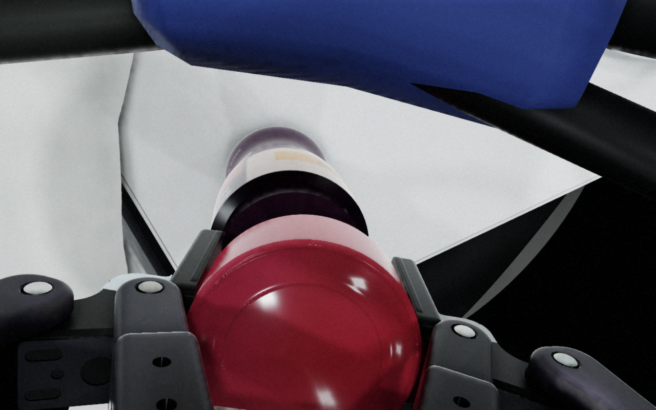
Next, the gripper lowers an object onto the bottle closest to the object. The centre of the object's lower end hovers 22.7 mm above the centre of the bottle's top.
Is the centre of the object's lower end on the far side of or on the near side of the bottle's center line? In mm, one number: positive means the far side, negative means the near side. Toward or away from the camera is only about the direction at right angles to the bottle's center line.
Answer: 3.4
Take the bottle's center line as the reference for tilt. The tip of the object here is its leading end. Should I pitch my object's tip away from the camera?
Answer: No.
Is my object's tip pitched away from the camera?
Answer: Yes.
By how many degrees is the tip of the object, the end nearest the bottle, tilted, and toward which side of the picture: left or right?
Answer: 5° to the right
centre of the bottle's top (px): (292,263)
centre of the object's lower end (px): (302,311)
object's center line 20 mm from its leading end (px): (302,353)
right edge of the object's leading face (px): (402,295)
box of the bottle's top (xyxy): [217, 192, 365, 329]
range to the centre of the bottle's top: 14.9 cm
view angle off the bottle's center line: 23 degrees
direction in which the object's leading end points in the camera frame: [-0.04, -0.23, 0.97]
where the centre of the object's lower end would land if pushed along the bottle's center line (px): (295,273)
